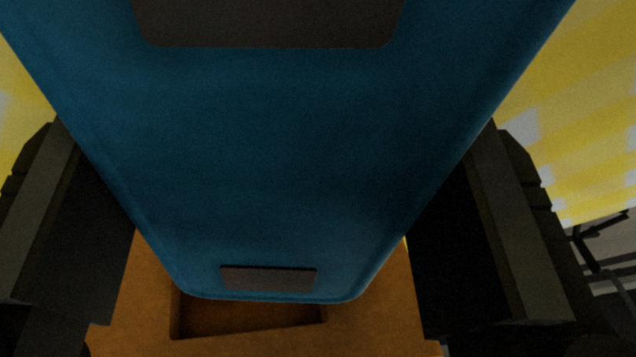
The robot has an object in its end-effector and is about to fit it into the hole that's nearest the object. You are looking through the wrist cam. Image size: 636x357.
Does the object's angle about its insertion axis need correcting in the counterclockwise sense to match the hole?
Yes.

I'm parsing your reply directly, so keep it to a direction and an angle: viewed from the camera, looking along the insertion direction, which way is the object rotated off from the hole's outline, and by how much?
clockwise 9°

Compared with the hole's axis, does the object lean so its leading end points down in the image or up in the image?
Down

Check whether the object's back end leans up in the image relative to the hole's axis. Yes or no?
Yes

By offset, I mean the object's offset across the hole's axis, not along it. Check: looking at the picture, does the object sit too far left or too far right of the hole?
Too far right

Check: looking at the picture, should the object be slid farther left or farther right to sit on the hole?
Farther left

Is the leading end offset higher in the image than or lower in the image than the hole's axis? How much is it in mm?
Higher, 5.8 mm

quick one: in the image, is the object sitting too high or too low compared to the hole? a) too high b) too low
a

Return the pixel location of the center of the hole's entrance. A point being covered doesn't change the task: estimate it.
[247, 297]

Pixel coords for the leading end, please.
[269, 270]

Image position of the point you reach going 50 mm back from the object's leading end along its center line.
[269, 173]

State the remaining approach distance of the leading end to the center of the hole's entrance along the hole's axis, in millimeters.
Hard to tell when looking along the axis: about 11 to 23 mm. A look from the side would settle it.

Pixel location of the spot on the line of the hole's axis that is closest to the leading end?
[244, 287]

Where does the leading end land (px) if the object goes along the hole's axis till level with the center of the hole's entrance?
[269, 281]
